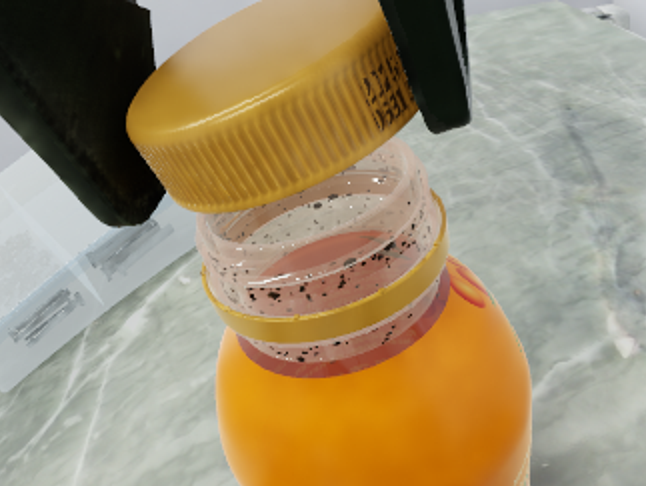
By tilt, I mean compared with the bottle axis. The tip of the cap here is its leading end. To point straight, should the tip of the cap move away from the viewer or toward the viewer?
toward
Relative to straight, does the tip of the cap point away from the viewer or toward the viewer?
away
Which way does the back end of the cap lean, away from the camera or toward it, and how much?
Toward the camera, 4 degrees.
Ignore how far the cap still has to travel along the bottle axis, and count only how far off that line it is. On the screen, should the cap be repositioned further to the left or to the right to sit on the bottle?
It should be repositioned further to the left.
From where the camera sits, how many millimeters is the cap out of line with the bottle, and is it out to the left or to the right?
1.5 mm, to the right
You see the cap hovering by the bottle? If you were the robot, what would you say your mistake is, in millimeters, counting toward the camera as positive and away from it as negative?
+1.1 mm
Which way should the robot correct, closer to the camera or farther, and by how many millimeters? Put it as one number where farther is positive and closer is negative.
+1.1 mm
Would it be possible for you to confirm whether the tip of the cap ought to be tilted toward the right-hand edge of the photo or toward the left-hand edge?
It ought to be tilted toward the left-hand edge.
